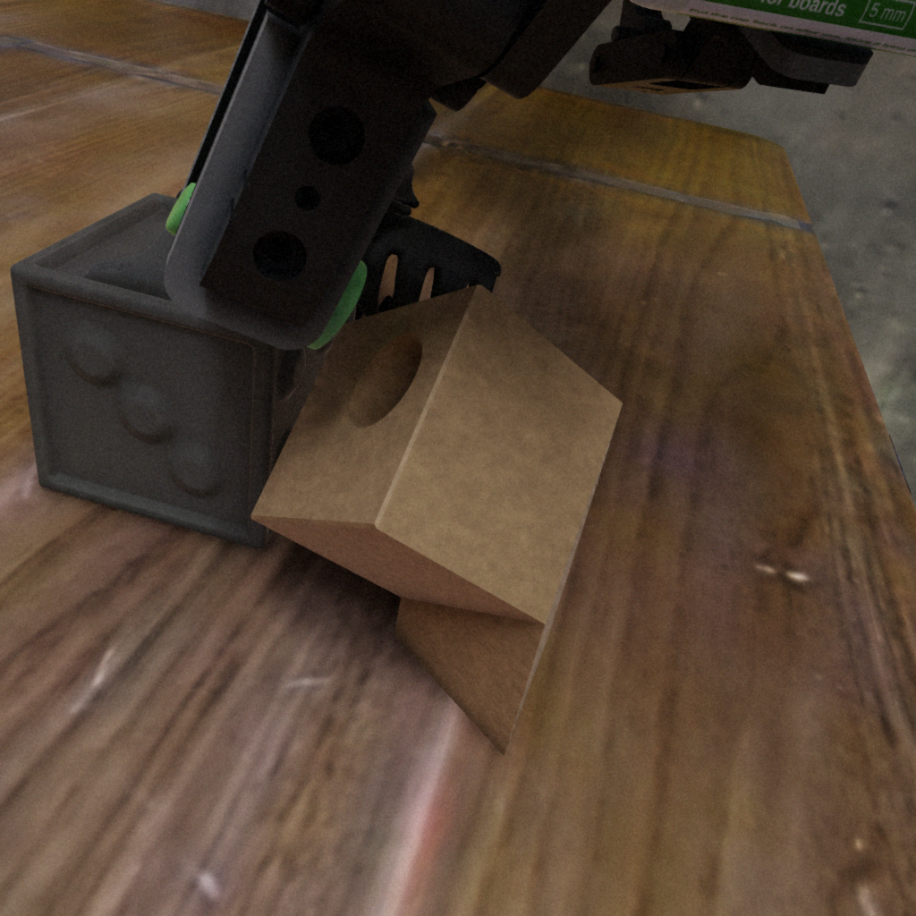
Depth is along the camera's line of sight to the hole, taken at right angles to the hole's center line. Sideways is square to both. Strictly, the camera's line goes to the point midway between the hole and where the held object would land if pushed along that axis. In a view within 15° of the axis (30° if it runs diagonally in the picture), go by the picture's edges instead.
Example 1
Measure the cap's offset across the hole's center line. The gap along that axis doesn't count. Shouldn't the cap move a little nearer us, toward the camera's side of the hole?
Yes
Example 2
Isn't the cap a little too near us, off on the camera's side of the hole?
No
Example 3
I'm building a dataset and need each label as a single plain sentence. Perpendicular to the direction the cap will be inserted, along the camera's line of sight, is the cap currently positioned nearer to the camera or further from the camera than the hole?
It is positioned further from the camera.
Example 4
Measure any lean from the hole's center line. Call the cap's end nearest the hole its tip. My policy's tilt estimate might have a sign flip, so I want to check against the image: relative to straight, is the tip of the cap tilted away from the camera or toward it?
The tip is tilted toward the camera.
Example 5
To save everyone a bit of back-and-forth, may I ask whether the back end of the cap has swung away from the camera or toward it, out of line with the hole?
Away
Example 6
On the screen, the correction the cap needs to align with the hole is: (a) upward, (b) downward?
(b) downward
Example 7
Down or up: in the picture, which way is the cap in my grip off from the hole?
up
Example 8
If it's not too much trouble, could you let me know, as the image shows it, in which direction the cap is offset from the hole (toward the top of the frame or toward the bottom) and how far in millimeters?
Toward the top of the frame, 5 mm
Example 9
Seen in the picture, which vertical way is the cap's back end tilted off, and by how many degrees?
Down, 3.5°
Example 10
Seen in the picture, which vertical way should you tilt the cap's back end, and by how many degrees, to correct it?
Up, 3.5°
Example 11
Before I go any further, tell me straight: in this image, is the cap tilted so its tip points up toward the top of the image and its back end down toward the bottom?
Yes
